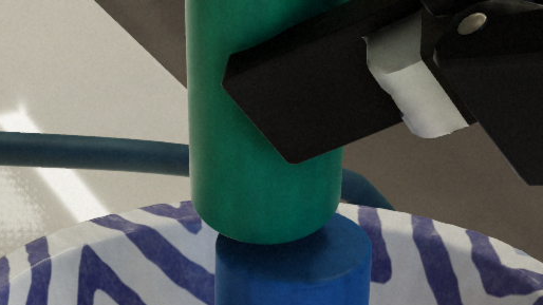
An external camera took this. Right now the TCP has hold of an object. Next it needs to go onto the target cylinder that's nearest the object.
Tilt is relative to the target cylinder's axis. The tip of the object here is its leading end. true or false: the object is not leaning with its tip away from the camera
false
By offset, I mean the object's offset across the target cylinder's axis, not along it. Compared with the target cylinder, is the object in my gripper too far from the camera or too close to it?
It's too far from the camera.
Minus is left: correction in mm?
5 mm
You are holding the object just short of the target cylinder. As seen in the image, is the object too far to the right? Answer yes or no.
No
